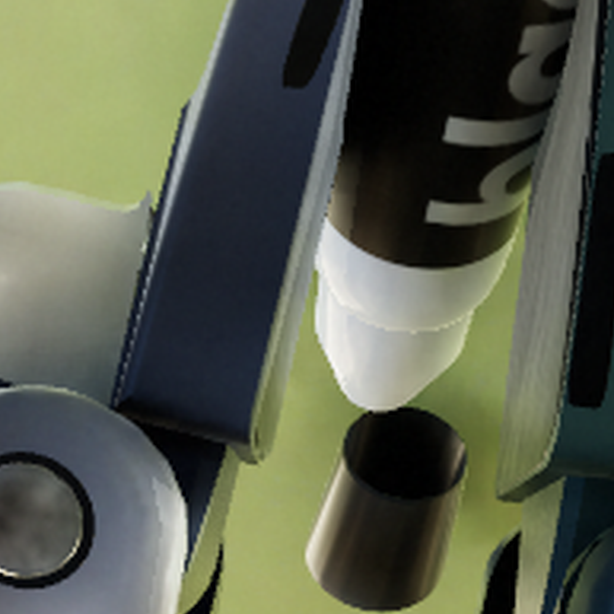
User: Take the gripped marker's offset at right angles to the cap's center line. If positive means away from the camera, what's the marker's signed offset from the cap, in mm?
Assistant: -6.3 mm

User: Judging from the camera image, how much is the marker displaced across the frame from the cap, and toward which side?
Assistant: 5.0 mm toward the left

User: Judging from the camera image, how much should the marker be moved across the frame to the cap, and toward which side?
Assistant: 5.0 mm toward the right

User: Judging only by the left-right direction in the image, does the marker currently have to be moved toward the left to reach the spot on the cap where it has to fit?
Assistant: No

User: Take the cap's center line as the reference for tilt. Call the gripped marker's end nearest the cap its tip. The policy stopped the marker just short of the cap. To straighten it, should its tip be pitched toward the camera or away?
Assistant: Its tip should be pitched toward the camera.

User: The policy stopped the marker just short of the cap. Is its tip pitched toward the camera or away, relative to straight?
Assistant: Its tip is pitched away from the camera.
